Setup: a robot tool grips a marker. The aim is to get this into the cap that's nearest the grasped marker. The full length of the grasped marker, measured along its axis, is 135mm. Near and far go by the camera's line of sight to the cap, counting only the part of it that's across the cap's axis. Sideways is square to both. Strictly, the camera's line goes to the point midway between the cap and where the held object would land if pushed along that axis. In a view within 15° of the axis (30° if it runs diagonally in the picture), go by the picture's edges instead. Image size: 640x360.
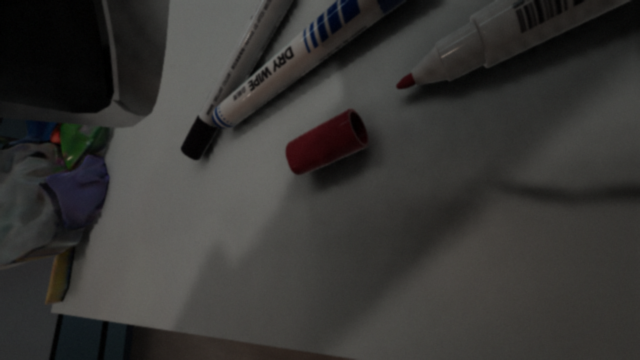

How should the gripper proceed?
Swing the marker's tail end 3 degrees away from the viewer, pivoting on its leading end. Shift the marker 0.006 m toward the bottom of the picture and 0.008 m toward the viewer. Then guide it straight in.
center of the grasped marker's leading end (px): (396, 87)
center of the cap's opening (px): (359, 127)
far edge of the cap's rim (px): (363, 124)
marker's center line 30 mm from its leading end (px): (508, 27)
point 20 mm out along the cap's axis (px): (416, 99)
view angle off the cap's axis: 71 degrees
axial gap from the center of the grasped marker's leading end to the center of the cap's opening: 0.015 m
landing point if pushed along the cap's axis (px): (357, 108)
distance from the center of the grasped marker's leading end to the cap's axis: 0.010 m
